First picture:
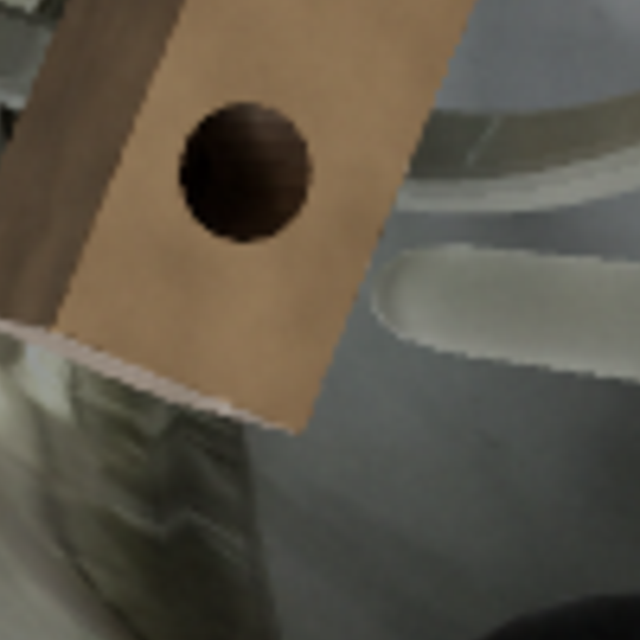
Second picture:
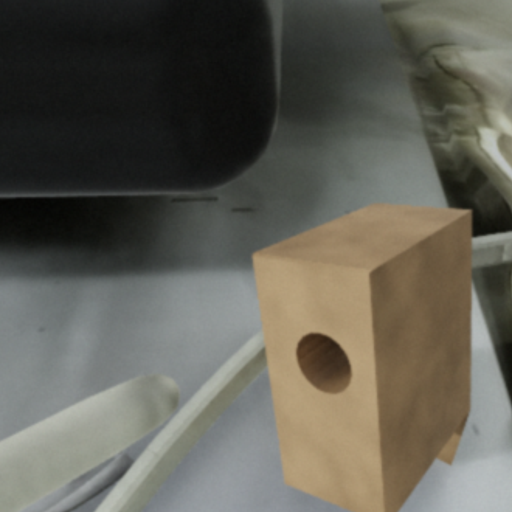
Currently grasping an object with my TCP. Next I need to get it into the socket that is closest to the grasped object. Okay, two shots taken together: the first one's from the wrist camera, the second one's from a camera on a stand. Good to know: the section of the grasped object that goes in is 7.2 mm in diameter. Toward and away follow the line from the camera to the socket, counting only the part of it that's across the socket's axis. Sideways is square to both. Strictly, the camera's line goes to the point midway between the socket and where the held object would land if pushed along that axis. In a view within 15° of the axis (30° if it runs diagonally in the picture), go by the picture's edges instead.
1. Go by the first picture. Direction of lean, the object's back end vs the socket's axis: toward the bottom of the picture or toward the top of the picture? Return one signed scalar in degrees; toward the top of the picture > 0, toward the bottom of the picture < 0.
0

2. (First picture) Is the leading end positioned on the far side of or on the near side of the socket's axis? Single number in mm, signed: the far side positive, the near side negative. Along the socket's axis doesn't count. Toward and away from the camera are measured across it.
+5.1

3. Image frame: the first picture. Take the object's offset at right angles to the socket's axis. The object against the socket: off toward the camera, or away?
away

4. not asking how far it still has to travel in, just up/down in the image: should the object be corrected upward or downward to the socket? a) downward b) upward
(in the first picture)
b

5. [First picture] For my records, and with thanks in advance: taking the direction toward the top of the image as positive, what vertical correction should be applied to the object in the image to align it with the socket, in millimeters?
+7.7 mm

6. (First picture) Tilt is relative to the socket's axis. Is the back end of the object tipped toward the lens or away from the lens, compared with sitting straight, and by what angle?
Away from the lens, 9°

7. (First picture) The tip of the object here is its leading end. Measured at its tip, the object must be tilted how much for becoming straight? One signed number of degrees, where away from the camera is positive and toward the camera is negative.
+9°
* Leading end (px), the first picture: (395, 292)
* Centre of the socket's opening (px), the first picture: (245, 172)
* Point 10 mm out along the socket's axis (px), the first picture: (287, 173)
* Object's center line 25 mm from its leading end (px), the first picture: (585, 315)
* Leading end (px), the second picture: (173, 387)
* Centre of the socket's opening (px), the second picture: (323, 363)
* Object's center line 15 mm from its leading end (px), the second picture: (46, 456)
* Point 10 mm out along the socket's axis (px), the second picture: (281, 396)
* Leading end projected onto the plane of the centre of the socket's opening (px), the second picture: (283, 321)
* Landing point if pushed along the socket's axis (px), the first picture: (300, 280)
